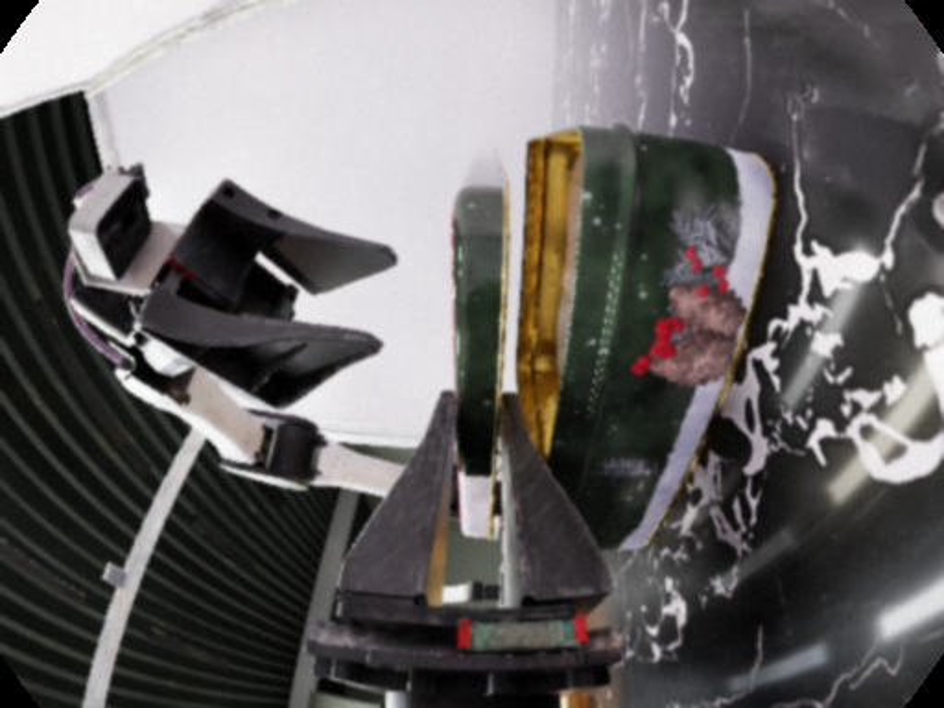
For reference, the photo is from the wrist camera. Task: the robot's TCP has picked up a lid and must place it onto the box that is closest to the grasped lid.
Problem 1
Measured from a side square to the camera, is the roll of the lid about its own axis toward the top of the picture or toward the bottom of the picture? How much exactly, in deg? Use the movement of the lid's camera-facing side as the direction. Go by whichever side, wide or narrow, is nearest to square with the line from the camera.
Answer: Down, 30 degrees
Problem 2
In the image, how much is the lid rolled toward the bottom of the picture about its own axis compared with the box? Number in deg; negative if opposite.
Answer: +4
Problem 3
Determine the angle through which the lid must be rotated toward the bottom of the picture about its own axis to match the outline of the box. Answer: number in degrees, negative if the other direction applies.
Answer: -4
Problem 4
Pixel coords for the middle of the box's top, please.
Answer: [532, 310]
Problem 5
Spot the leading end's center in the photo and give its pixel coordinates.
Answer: [498, 322]
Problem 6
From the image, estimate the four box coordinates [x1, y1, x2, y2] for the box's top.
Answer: [515, 114, 588, 564]
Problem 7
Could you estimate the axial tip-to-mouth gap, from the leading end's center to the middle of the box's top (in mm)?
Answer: 16.3 mm
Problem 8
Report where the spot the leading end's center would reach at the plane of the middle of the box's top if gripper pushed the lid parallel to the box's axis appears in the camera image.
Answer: [528, 323]
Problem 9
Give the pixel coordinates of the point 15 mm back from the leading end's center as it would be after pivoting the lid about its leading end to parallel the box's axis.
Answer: [471, 322]
